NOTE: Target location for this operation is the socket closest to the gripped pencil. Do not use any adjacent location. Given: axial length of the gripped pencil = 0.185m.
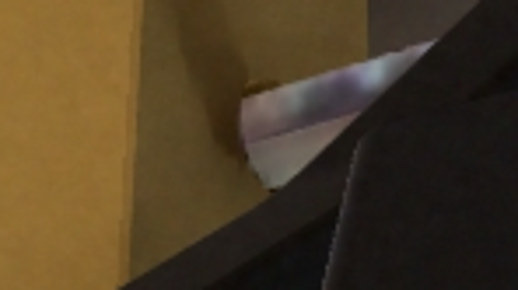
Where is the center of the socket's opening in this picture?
[275, 137]
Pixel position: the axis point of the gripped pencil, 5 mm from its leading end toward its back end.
[318, 125]
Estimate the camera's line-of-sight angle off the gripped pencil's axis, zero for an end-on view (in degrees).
69
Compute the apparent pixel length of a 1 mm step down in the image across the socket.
13.4
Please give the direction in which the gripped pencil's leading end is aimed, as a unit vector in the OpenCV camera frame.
[-0.90, 0.29, 0.32]
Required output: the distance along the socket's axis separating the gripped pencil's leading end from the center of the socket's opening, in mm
1
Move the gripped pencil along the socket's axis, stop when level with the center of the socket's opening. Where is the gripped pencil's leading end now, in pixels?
[244, 146]
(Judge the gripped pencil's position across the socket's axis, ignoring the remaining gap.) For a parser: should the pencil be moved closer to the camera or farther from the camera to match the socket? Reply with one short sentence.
It should be moved farther from the camera.
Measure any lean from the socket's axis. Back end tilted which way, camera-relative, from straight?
Away from the camera.
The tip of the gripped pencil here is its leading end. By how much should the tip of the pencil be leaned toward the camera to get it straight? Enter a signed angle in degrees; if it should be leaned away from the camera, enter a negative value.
-9°
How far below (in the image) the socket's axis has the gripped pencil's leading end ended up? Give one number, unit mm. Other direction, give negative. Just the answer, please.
0
